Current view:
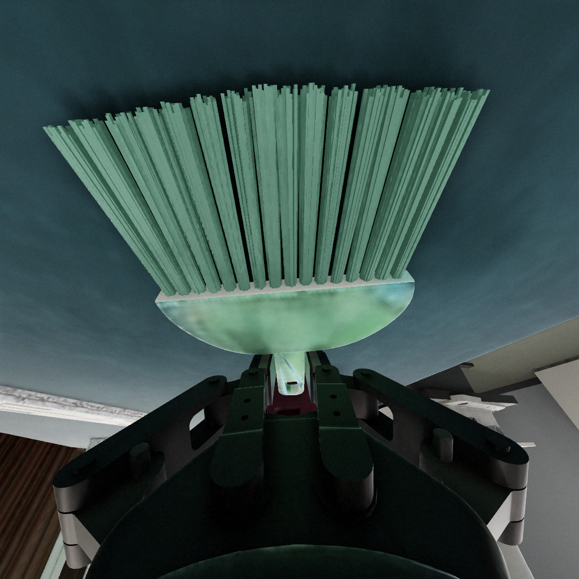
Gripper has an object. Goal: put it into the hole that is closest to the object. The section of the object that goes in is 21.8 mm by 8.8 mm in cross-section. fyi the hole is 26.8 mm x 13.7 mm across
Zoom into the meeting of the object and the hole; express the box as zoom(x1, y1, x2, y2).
zoom(220, 330, 330, 440)
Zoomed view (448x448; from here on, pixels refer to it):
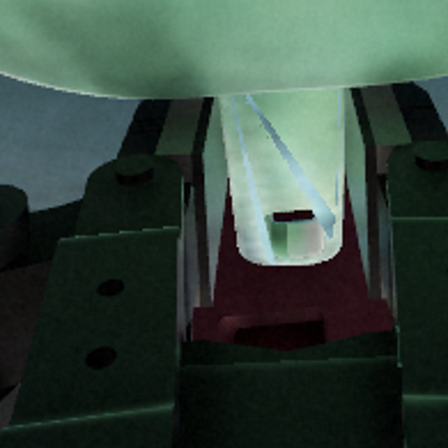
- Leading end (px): (292, 246)
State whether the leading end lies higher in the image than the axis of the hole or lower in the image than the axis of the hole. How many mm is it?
12.3 mm higher
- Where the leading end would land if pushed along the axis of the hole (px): (321, 284)
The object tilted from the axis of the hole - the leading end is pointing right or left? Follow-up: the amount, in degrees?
11 degrees left
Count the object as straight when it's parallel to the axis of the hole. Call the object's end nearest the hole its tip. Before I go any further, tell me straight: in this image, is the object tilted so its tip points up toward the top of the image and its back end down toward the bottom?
No
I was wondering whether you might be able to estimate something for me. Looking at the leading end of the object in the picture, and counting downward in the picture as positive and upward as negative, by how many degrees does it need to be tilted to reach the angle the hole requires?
-8°
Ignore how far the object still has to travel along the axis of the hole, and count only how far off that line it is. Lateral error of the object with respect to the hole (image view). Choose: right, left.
Right
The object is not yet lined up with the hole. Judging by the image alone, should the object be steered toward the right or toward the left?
Toward the left
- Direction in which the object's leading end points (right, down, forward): [0.03, 0.74, 0.67]
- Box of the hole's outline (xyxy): [218, 306, 327, 382]
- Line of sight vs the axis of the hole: 16 degrees
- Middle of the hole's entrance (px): (271, 343)
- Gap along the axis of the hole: 35.5 mm
